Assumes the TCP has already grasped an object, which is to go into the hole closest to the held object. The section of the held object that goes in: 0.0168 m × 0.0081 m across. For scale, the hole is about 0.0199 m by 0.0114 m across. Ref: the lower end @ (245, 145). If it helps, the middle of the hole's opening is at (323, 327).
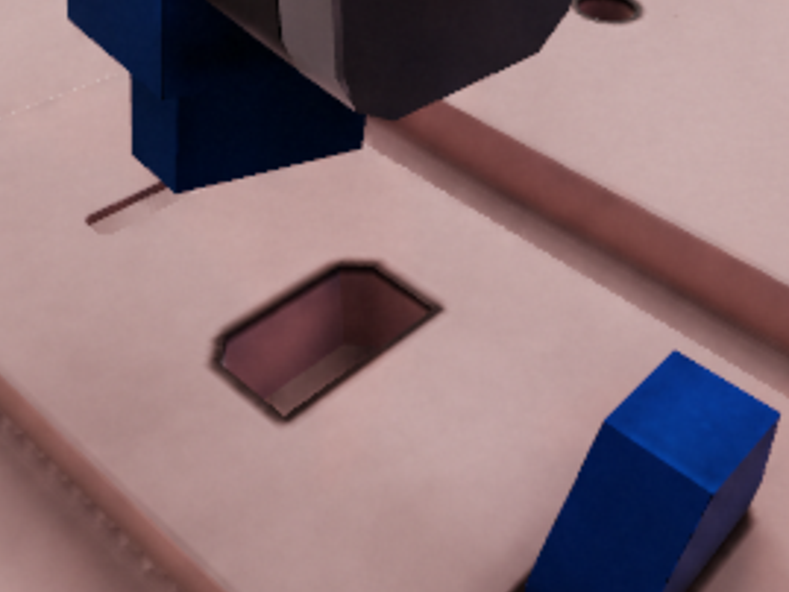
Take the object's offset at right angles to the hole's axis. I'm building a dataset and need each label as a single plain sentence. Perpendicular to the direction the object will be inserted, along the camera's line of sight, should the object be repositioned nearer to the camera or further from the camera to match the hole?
It should be repositioned further from the camera.

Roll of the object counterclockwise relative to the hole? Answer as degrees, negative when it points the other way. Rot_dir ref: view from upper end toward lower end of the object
-5

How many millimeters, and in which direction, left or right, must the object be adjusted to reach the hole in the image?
5 mm, right

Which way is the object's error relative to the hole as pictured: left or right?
Left

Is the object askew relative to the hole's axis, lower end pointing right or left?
Left

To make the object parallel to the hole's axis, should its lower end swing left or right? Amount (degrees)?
Right, 9°

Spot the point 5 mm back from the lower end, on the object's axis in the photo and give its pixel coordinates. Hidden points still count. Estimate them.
(250, 83)

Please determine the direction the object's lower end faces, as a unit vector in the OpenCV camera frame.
[-0.22, 0.76, 0.61]

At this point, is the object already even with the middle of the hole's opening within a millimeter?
No

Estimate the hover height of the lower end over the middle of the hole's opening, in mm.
24 mm

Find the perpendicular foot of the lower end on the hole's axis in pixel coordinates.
(311, 113)

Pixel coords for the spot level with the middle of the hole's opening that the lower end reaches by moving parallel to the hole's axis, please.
(270, 363)
